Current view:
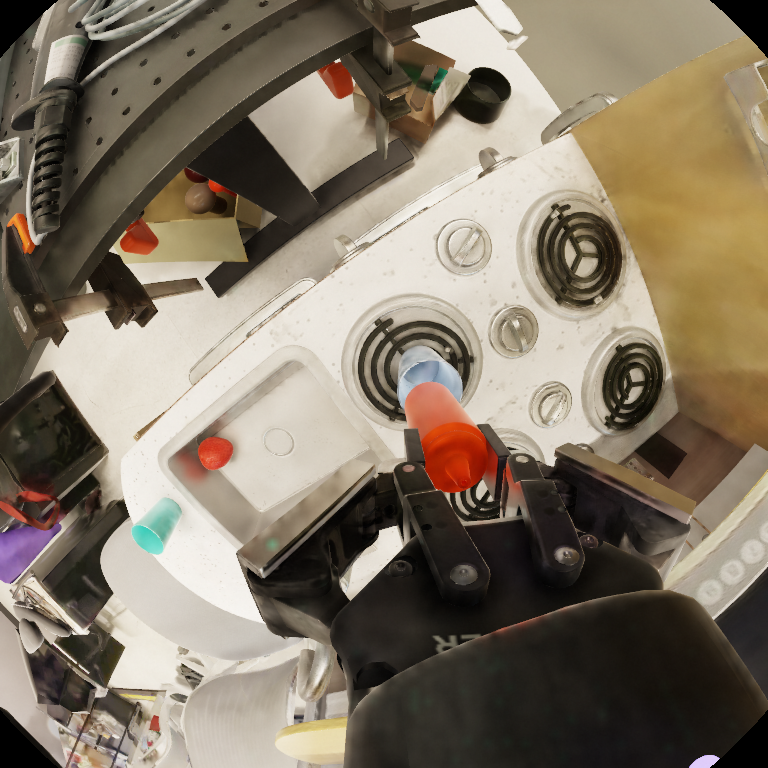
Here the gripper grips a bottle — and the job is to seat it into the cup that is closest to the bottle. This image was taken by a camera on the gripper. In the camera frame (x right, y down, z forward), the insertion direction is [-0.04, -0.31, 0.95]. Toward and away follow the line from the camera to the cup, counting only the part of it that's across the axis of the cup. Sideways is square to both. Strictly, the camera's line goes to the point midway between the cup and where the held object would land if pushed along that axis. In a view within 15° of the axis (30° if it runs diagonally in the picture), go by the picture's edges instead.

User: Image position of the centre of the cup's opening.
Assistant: (430, 391)
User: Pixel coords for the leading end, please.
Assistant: (429, 405)
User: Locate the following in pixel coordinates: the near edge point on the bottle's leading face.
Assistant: (419, 383)
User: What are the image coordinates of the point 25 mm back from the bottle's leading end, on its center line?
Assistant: (434, 417)
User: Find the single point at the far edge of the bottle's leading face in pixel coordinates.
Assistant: (438, 426)
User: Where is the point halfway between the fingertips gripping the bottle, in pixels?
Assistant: (446, 440)
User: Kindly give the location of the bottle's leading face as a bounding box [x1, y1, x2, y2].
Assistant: [404, 381, 453, 428]
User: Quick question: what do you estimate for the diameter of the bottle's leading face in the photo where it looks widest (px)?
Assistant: 50 px
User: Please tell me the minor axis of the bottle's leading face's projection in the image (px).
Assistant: 47 px
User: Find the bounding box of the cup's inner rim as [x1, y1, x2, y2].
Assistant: [398, 360, 461, 420]
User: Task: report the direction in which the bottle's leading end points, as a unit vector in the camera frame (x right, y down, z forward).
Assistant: [-0.01, -0.23, 0.97]
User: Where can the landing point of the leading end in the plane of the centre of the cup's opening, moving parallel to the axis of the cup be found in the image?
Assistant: (424, 394)
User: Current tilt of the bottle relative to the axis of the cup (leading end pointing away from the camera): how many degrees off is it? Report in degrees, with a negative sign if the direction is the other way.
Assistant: 5
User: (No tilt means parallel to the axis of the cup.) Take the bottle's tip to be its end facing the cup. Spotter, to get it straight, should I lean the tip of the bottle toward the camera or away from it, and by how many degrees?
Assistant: Toward the camera, 5°
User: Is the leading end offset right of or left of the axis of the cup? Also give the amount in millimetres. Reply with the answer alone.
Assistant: Left, 5 mm
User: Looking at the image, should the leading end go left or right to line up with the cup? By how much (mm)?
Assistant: Right, 5 mm
